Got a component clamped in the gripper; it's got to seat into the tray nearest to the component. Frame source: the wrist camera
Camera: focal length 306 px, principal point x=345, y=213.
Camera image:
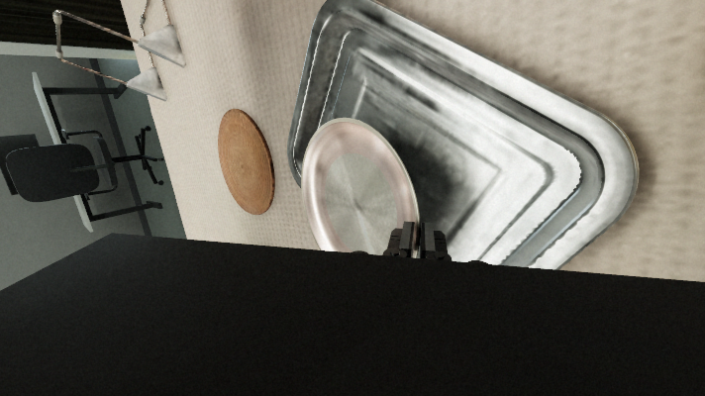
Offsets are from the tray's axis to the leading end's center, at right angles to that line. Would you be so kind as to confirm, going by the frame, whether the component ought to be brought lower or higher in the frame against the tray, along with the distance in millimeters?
Higher, 22.7 mm
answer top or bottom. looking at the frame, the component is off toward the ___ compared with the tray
bottom
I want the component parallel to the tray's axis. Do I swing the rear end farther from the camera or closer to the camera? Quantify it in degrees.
5° closer
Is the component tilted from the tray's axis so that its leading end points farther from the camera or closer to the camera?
closer
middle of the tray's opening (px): x=391, y=166
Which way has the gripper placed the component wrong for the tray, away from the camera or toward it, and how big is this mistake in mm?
Away from the camera, 28.5 mm.
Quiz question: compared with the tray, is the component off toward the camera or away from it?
Away from it
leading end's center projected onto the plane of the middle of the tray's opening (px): x=375, y=200
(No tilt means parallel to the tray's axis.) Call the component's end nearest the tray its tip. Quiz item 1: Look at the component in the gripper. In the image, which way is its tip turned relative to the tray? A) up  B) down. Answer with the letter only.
B
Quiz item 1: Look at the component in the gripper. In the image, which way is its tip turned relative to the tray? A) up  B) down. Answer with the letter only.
B
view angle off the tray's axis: 38°
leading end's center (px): x=357, y=207
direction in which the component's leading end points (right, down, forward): [0.77, -0.25, 0.59]
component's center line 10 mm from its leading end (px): x=348, y=209
